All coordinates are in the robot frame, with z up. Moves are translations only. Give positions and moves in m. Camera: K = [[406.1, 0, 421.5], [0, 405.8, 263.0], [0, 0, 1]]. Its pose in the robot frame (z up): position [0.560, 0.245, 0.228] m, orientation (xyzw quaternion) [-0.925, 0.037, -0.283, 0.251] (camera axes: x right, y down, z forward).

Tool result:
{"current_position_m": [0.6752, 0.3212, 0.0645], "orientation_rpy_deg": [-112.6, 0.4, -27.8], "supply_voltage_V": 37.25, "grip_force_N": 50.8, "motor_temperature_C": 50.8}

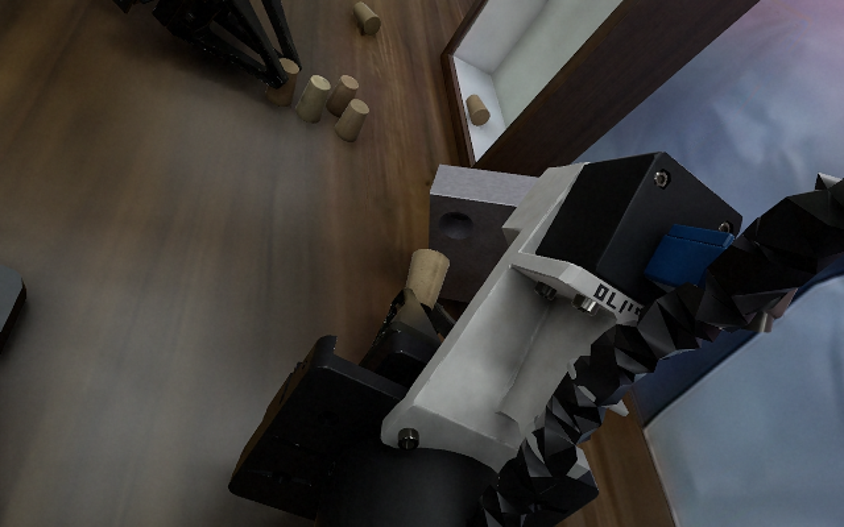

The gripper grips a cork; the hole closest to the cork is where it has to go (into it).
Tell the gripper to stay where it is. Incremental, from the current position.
[0.0000, 0.0000, 0.0000]
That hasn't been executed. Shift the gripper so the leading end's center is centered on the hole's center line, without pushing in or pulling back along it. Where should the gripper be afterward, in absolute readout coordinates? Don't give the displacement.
[0.6832, 0.3167, 0.0660]
